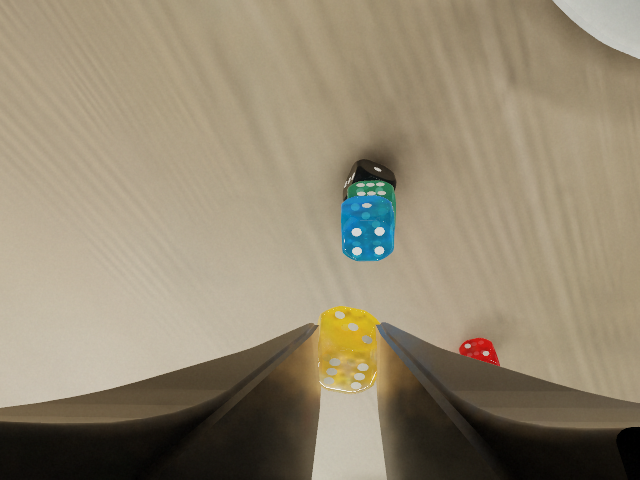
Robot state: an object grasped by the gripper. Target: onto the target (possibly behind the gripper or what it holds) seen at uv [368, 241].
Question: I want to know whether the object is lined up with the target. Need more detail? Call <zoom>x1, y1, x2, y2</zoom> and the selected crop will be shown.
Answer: <zoom>250, 150, 510, 410</zoom>
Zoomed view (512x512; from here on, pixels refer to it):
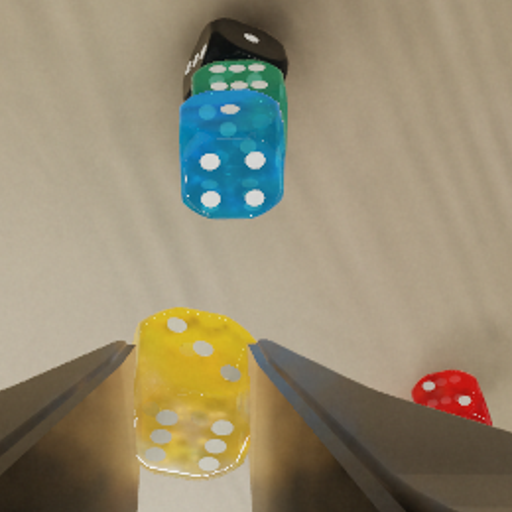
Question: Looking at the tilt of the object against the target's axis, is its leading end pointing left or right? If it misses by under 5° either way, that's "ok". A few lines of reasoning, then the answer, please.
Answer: Leading end at (188, 348)
10 mm back along its center line: (188, 412)
If it were straight, that would be at (189, 412)
The difference has a component of 1.3 px left
At about 9.05 px/mm, that's 1.3 / 9.05 = 0.1 mm
Its rear end leans asin(0.1 / 10) = 1° that way, so its leading end points right
Answer: ok
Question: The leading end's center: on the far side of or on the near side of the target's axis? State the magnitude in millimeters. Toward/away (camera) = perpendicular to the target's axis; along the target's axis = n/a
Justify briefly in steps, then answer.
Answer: Leading end at (188, 348), target at (232, 180)
Gap along the axis ≈ 20.6 mm
Pushed straight on, it lands at (187, 246)
Its miss has a component of 63.6 px to the far side
Scale that way ≈ 6.03 px/mm
Offset = 63.6 / 6.03 = 10.5 mm
Answer: far side, 10.5 mm
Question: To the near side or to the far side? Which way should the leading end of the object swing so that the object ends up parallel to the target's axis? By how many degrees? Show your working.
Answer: Leading end at (188, 348)
10 mm back along its center line: (188, 412)
If it were straight, that would be at (189, 412)
The difference has a component of 0.6 px to the far side
At about 6.39 px/mm, that's 0.6 / 6.39 = 0.1 mm
Its rear end leans asin(0.1 / 10) = 1° that way, so its leading end points to the near side
Answer: far side, 1°
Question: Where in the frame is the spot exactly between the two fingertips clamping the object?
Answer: (185, 372)
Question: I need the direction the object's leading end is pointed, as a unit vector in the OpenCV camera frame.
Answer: [0.05, -0.54, 0.84]
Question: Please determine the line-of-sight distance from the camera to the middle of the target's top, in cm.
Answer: 11.7 cm
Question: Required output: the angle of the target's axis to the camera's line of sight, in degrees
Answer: 32°
